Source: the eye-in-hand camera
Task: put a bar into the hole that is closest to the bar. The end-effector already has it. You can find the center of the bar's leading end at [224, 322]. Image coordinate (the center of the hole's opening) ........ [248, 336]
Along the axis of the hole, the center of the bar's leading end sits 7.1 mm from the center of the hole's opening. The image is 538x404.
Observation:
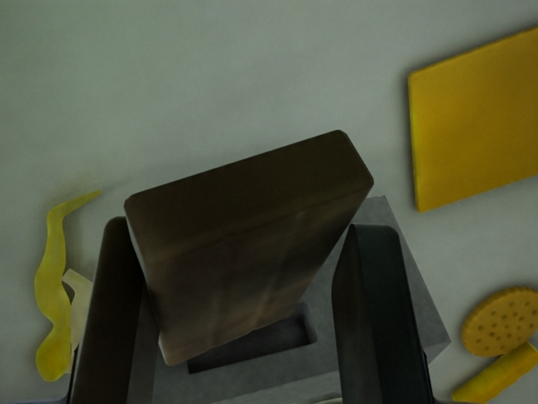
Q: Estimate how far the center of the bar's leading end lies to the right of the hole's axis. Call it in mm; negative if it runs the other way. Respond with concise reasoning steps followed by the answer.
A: Leading end at [224, 322], hole at [248, 336]
Gap along the axis ≈ 7.1 mm
Pushed straight in, it lands at [225, 331]
Its miss has a component of 22.5 px to the left
Scale that way ≈ 3.94 px/mm
Offset = 22.5 / 3.94 = 5.7 mm
=> -5.7
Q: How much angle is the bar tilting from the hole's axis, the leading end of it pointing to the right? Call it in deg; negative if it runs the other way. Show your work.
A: Leading end at [224, 322]
50 mm back along its center line: [243, 241]
If it were straight, that would be at [210, 214]
The difference has a component of 30.8 px to the right
At about 6.26 px/mm, that's 30.8 / 6.26 = 4.9 mm
Its back end leans asin(4.9 / 50) = 6° that way, so its leading end points to the left
=> -6
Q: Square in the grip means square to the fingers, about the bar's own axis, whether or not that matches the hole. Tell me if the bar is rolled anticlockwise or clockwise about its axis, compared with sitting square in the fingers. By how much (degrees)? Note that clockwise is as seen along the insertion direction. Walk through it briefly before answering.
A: Across its leading end, its midline runs from [160, 348] to [283, 297]
Square in the fingers, that would run from [156, 320] to [290, 324]
So it's rolled about 24° anticlockwise
=> Anticlockwise, 24°
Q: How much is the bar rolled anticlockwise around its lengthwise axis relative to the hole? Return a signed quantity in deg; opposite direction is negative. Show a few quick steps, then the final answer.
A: Across its leading end, its midline runs from [160, 348] to [283, 297]
Matched to the hole, that would run from [157, 336] to [288, 308]
So it's rolled about 11° anticlockwise
=> +11
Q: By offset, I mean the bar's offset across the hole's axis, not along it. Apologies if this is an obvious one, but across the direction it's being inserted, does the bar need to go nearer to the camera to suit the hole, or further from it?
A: nearer
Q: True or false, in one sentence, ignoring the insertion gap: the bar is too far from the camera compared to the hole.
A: True, it is too far from the camera.
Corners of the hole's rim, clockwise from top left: [178, 331], [306, 301], [319, 342], [186, 375]
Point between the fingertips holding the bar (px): [250, 254]
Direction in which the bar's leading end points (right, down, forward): [-0.13, 0.46, 0.88]
